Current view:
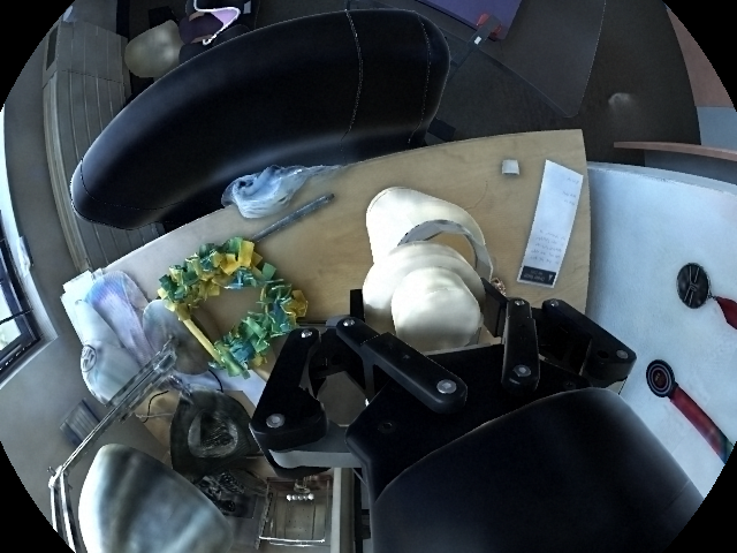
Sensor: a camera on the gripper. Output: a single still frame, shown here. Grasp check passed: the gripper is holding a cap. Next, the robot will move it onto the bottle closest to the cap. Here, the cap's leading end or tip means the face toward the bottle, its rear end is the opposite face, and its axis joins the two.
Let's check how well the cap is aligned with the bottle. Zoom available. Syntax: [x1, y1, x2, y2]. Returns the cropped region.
[280, 140, 560, 420]
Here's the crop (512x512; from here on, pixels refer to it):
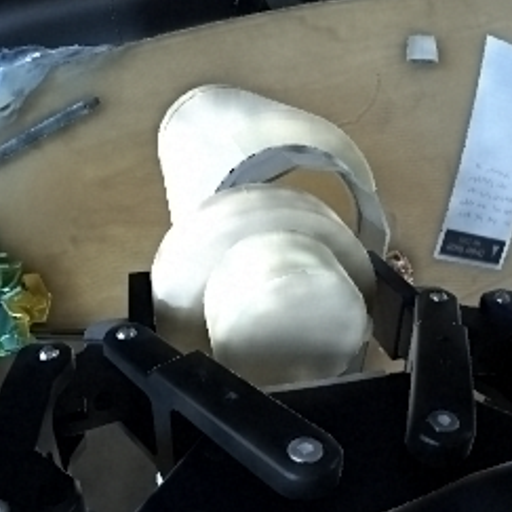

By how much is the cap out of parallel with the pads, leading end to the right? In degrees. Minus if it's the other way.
1

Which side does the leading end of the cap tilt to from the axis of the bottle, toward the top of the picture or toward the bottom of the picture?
up

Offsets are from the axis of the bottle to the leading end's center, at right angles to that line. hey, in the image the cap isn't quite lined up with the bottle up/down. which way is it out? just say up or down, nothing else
down

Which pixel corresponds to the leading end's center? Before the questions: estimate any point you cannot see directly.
[254, 280]

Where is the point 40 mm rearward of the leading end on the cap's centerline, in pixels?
[283, 353]

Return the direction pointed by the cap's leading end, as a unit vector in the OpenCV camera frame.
[-0.04, -0.45, 0.89]

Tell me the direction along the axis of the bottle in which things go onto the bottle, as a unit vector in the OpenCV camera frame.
[-0.04, -0.36, 0.93]

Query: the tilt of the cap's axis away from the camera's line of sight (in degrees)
33 degrees

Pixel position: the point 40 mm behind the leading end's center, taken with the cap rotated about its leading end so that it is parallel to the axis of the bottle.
[284, 342]
